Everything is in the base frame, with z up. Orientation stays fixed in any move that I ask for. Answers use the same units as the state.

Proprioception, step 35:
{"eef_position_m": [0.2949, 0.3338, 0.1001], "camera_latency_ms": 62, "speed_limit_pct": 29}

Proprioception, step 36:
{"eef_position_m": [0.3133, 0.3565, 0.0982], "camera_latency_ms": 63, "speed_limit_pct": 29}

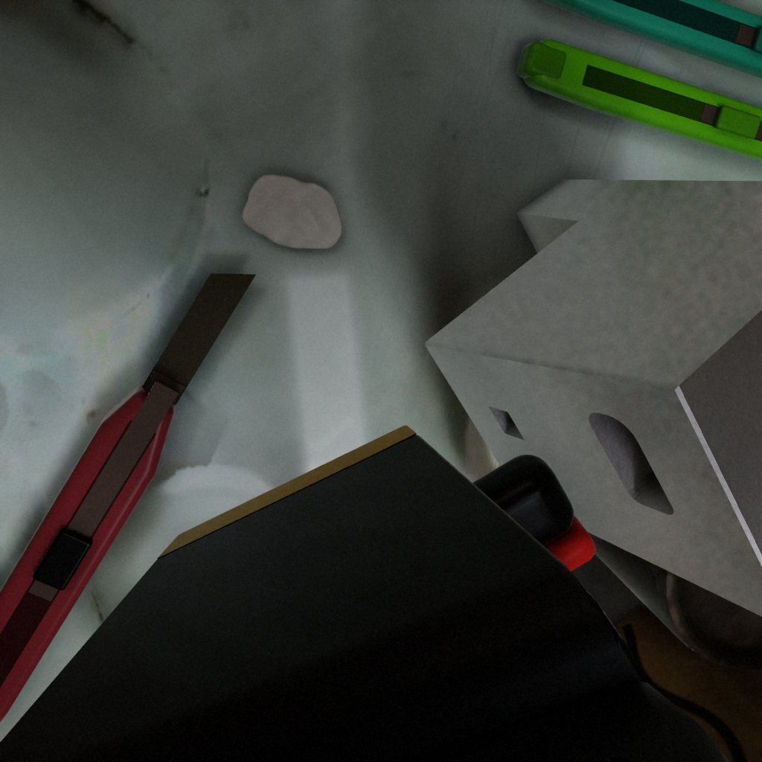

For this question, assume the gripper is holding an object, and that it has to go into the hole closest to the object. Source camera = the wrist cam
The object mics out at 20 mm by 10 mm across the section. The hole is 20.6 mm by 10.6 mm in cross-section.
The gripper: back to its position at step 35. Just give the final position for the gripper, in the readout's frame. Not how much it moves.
[0.2949, 0.3338, 0.1001]
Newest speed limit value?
29%
